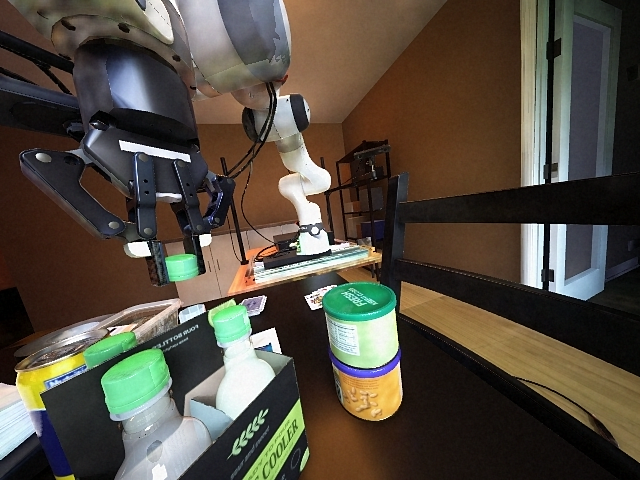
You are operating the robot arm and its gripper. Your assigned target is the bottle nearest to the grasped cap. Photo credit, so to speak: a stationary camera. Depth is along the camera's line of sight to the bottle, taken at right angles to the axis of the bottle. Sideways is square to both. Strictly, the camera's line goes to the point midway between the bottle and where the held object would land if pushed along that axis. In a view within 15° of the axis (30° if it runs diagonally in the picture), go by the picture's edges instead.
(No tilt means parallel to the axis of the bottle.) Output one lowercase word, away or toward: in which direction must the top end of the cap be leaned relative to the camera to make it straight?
away
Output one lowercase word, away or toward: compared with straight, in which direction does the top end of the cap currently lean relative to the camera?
toward
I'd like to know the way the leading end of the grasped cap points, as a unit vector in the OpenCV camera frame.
[-0.02, 0.98, 0.18]
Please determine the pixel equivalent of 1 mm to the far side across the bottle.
0.3
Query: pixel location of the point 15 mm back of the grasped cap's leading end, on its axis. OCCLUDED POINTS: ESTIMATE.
[180, 259]
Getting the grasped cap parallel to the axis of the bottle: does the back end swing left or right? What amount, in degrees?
Left, 6°
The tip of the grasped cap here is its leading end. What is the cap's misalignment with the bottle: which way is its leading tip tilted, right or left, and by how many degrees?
Left, 6 degrees
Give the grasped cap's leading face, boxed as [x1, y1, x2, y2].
[163, 271, 198, 281]
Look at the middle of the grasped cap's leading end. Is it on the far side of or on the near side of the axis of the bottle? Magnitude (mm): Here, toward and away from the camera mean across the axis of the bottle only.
Unclear from this view: somewhere between 9.0 mm to the near side and 4.0 mm to the far side. I'd look again from closer, or from another side.
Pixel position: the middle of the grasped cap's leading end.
[181, 275]
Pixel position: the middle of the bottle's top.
[191, 309]
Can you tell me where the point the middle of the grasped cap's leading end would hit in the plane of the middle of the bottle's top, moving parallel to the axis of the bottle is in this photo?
[190, 309]
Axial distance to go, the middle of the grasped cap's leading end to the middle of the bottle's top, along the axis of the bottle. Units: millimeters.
32.6 mm
